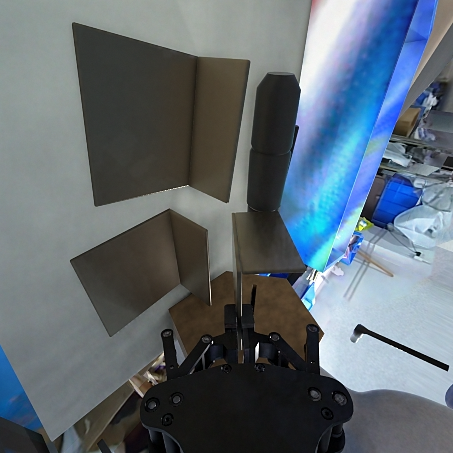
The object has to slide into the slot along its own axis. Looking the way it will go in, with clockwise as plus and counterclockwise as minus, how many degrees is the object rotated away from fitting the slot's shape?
-12°
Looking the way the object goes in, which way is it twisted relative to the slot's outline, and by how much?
Counterclockwise, 12°
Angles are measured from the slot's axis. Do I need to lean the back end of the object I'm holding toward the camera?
Yes.
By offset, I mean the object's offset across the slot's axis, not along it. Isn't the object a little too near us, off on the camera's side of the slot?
No
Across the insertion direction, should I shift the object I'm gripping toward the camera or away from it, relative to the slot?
I should shift it toward the camera.
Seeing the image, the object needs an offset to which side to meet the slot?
The right
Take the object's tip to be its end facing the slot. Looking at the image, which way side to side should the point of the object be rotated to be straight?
Left
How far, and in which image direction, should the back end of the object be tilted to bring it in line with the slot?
2° to the right
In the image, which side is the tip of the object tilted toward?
Right
